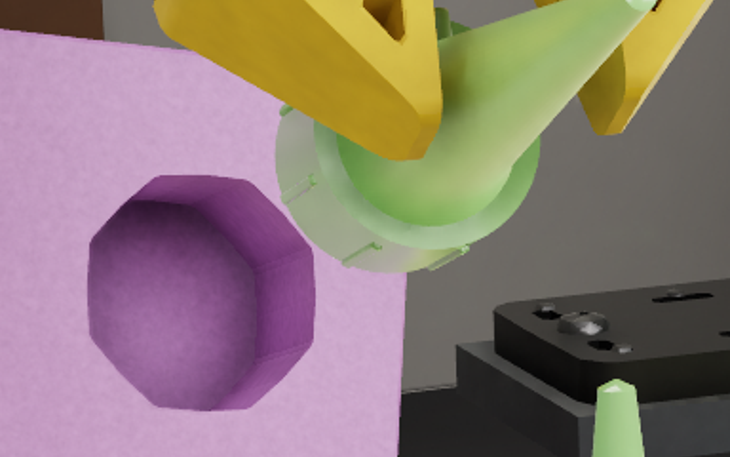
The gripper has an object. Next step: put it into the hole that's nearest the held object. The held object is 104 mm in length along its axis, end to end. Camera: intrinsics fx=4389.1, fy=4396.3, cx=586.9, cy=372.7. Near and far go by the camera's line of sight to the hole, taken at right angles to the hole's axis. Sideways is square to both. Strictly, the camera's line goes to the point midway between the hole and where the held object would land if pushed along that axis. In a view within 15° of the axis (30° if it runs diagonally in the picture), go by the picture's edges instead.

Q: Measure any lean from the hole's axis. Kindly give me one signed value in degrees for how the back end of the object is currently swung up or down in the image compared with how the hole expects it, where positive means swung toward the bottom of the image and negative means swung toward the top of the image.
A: -3°
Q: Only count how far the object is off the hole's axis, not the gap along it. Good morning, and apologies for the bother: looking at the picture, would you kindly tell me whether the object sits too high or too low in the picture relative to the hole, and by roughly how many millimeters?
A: Too high, by 8 mm
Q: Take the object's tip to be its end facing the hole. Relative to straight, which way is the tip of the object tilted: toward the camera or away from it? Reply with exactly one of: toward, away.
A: away
